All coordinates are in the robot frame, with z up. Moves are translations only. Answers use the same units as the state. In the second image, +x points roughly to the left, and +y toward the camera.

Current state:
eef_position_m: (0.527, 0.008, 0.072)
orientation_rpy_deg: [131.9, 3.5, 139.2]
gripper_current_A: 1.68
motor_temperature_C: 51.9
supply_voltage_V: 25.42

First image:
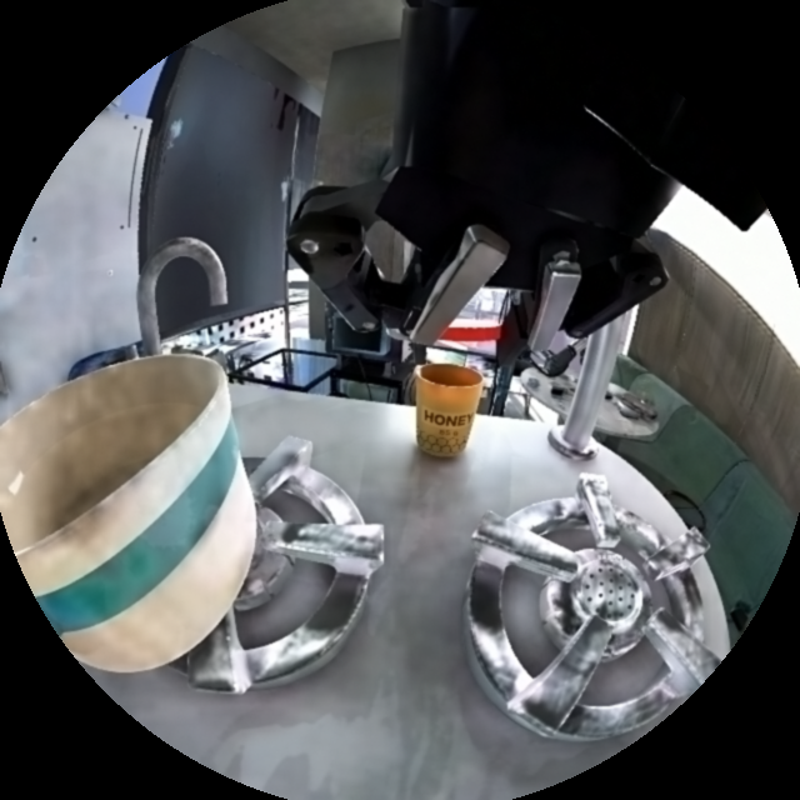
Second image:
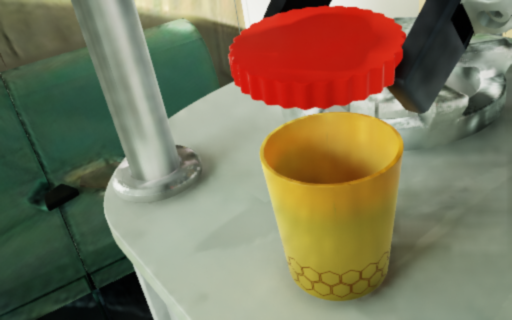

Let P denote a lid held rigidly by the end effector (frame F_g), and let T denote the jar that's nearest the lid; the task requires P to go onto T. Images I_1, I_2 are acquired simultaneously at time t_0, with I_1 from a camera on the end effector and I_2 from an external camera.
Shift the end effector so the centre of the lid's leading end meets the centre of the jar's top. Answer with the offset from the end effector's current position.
(-0.002, 0.003, -0.026)

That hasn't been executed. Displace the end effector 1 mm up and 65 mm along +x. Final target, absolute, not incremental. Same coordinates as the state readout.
(0.592, 0.008, 0.073)

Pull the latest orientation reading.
[131.9, 3.5, 139.2]
